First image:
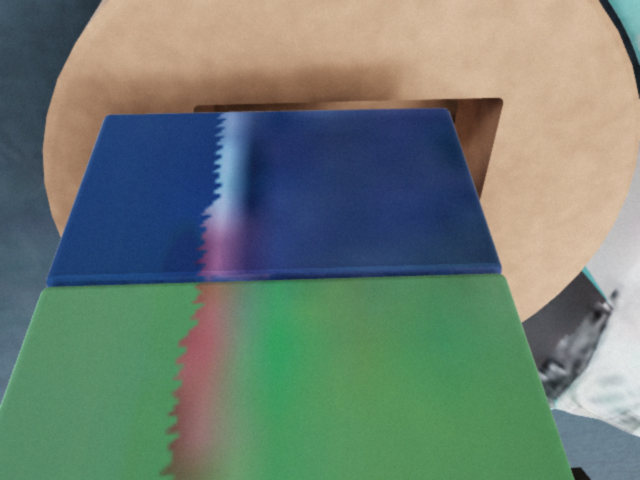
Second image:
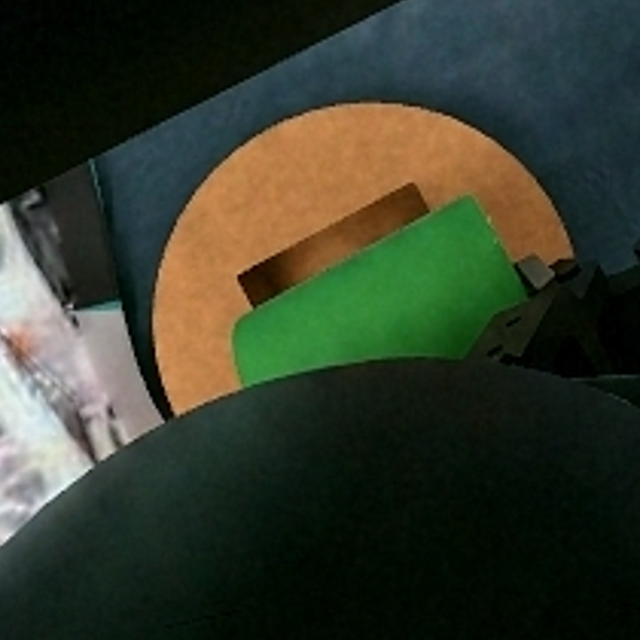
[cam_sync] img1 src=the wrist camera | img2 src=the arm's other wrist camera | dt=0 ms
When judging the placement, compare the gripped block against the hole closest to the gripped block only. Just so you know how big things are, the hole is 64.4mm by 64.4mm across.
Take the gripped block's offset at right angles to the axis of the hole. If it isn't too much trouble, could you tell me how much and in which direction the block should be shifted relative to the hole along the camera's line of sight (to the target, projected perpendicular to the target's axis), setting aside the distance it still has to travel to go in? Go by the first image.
10.0 mm away from the camera

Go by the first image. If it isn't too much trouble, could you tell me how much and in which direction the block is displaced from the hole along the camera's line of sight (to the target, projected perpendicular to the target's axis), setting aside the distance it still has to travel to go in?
10.0 mm toward the camera

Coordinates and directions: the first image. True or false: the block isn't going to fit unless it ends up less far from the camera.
False

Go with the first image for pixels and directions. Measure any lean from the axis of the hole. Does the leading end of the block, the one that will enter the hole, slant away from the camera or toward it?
toward

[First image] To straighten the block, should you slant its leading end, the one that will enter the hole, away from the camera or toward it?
away

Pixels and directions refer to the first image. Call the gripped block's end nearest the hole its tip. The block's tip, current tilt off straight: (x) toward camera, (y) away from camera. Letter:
x

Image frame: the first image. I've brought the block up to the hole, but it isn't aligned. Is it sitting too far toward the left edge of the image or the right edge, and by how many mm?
The left edge, 13.9 mm
